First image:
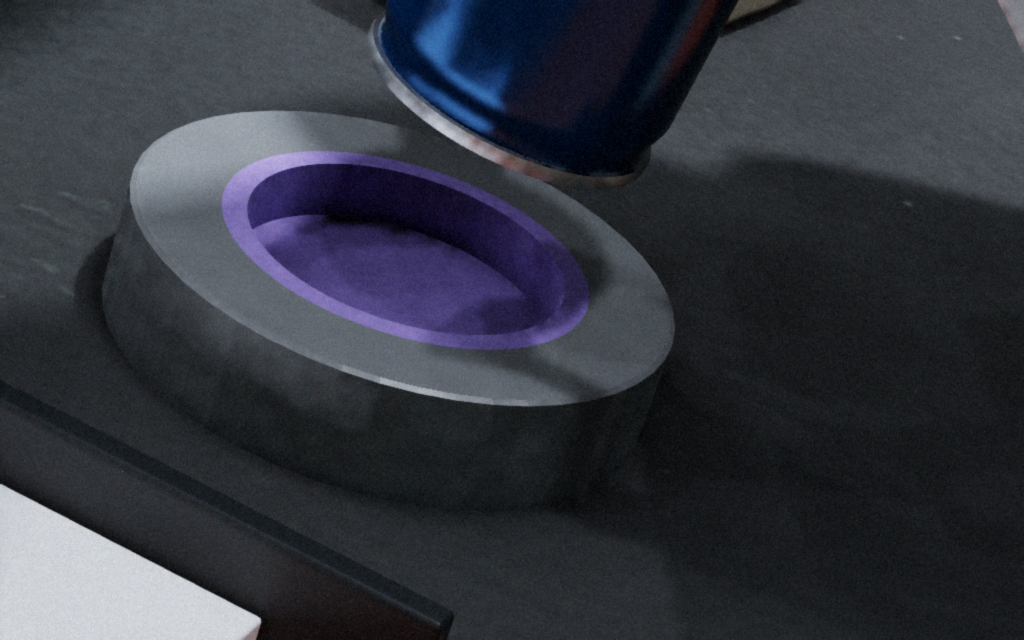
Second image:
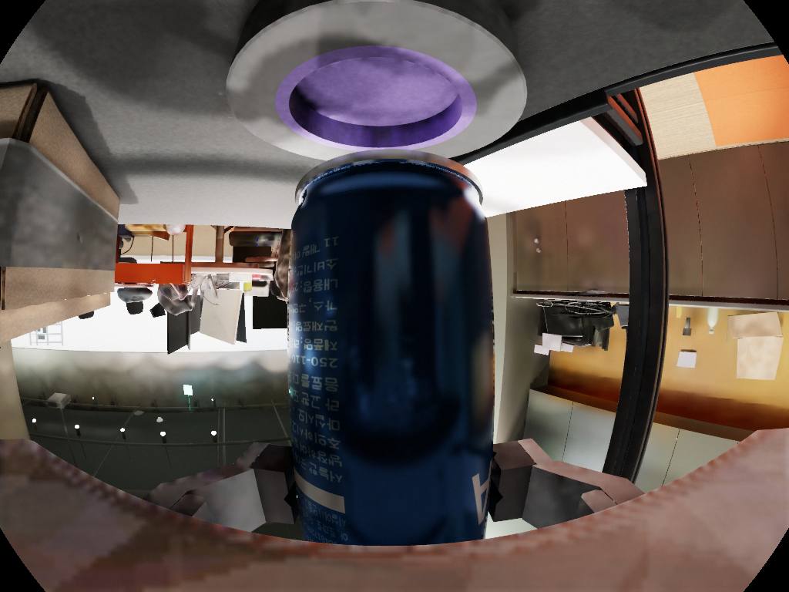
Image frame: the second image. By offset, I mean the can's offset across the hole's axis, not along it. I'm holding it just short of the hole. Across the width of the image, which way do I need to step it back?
To the left.
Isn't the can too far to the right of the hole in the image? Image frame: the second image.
Yes
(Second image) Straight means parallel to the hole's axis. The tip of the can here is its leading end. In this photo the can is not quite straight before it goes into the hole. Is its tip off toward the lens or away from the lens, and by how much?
Away from the lens, 8°
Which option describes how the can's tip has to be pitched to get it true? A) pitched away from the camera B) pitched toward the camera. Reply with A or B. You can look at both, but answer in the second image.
B
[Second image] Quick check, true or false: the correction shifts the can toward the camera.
False
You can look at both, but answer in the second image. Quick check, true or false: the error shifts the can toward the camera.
True
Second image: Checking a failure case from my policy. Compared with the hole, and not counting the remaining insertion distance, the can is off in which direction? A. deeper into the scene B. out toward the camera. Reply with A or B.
B
